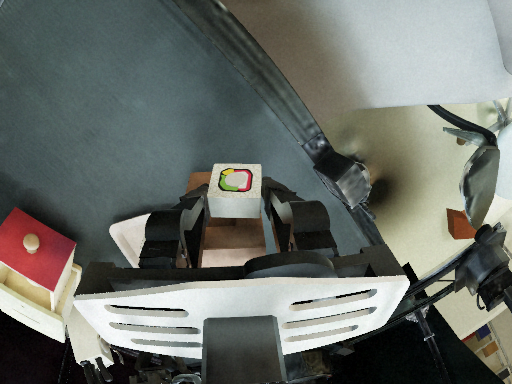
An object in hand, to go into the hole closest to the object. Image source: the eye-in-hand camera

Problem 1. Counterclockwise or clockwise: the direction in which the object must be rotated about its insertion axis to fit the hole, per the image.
counterclockwise
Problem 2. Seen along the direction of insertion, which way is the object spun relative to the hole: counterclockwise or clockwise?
It's spun clockwise.
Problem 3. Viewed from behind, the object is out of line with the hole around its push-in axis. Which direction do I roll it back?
Counterclockwise
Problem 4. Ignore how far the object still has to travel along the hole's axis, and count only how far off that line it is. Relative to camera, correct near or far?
Far
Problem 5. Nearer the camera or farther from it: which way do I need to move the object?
Farther from it.
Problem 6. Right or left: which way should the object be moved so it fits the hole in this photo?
left
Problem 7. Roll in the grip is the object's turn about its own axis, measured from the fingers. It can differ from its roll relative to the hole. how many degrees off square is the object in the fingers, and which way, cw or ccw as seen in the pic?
6° cw
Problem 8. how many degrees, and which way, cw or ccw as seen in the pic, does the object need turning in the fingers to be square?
6° ccw
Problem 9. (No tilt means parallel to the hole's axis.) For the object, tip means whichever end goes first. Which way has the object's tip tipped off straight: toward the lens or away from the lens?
Away from the lens, by 8°.
